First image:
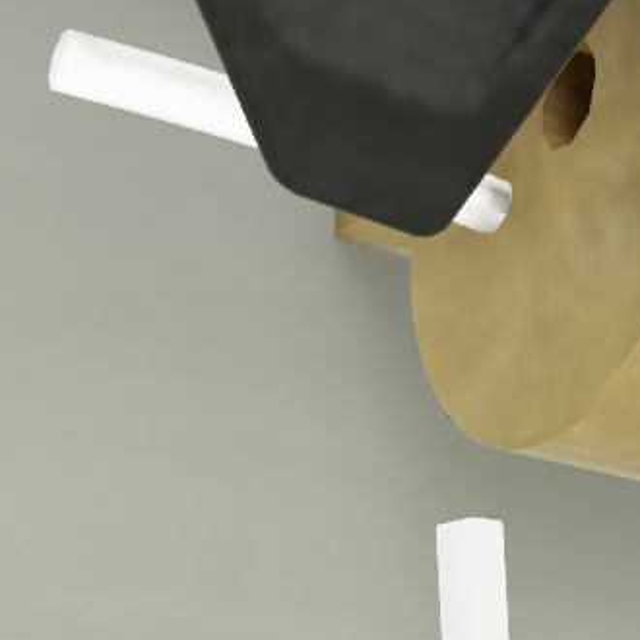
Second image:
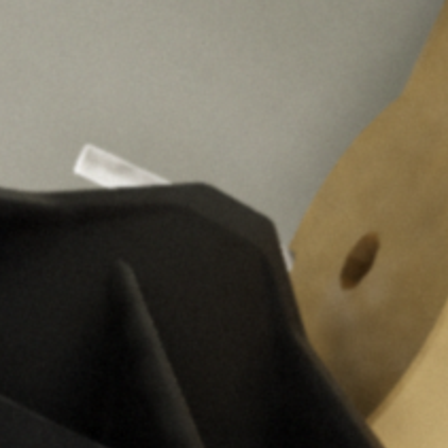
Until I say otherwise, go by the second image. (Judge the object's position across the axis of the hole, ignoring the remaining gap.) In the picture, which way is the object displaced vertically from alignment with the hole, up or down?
Down

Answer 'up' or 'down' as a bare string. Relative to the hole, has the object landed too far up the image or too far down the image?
down

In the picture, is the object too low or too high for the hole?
It's too low in the picture.

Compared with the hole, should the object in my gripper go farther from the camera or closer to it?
It should go closer to the camera.

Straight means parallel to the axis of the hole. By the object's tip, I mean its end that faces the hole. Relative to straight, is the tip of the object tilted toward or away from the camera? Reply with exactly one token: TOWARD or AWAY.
AWAY
